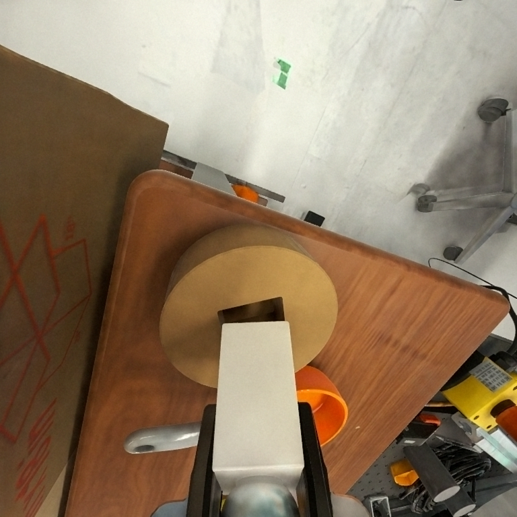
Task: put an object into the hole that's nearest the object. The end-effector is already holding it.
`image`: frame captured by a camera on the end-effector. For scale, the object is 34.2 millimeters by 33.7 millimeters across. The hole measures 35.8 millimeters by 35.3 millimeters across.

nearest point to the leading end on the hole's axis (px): x=256, y=337
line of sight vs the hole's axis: 43°
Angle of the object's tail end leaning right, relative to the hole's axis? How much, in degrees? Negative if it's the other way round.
-11
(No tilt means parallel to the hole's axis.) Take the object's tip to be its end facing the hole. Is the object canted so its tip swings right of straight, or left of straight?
Right
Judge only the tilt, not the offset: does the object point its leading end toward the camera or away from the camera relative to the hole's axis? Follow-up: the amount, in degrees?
7° toward
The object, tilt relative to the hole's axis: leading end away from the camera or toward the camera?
toward
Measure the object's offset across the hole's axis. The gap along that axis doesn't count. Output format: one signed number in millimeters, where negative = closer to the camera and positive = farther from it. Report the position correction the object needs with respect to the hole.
-3.8
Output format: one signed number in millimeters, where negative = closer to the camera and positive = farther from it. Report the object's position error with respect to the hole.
3.8
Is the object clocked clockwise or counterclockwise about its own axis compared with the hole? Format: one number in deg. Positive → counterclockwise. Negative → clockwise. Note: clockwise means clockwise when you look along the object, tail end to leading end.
-5
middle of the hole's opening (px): x=254, y=329
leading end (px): x=256, y=342
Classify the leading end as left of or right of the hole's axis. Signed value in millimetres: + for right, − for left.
-0.8
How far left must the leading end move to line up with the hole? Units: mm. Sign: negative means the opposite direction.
-0.8
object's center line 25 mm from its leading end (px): x=257, y=389
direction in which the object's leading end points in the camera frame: [-0.02, -0.56, 0.83]
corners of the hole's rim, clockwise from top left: x=216, y=311, x=282, y=296, x=287, y=344, x=229, y=359
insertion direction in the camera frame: [-0.19, -0.43, 0.88]
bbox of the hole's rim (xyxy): [216, 296, 287, 359]
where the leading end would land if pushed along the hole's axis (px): x=254, y=334
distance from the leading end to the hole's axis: 3.9 mm
